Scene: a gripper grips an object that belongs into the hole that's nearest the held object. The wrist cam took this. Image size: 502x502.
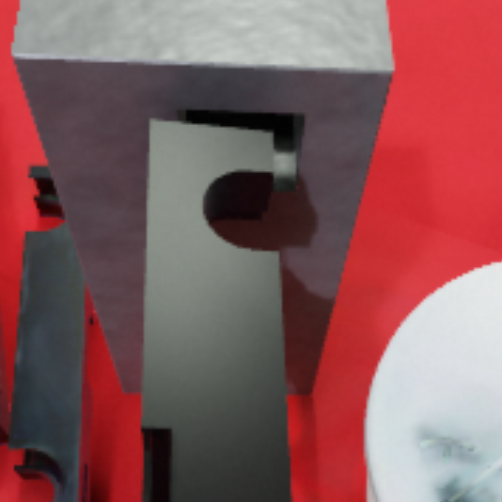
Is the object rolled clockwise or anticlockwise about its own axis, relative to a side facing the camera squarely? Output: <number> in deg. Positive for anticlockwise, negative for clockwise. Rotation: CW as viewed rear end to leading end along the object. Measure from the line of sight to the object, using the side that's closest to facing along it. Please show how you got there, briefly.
Across its leading end, its midline runs from (151, 156) to (266, 167)
Square to the camera, that would run from (151, 160) to (266, 164)
So it's rolled about 4° clockwise
So: -4
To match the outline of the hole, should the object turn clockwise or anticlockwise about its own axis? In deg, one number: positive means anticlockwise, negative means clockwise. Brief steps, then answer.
Across its leading end, its midline runs from (151, 156) to (266, 167)
Matched to the hole, that would run from (151, 161) to (266, 163)
So it's rolled about 5° clockwise
So: 5
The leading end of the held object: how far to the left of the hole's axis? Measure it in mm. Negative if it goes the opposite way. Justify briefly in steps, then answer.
Leading end at (209, 162), hole at (240, 153)
Gap along the axis ≈ 11.4 mm
Pushed straight in, it lands at (210, 128)
Its miss has a component of 30.9 px to the left
Scale that way ≈ 3.82 px/mm
Offset = 30.9 / 3.82 = 8.1 mm
So: 8.1
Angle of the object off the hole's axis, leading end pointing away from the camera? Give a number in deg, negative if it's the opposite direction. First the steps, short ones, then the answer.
If it were straight, the object would be seen about 43° from end-on
It's seen about 44° from end-on
Its rear end leans 44 - 43 = 1° further from the camera, so its leading end points nearer to the camera
So: -1
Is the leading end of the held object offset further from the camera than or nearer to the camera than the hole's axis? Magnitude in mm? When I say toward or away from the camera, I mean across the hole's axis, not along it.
7.2 mm nearer
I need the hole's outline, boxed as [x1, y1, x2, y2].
[176, 109, 305, 191]
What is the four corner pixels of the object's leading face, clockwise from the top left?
(150, 119), (272, 132), (260, 199), (151, 189)
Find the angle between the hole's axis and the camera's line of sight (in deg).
42
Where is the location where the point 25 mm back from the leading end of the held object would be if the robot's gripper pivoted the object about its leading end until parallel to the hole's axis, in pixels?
(207, 242)
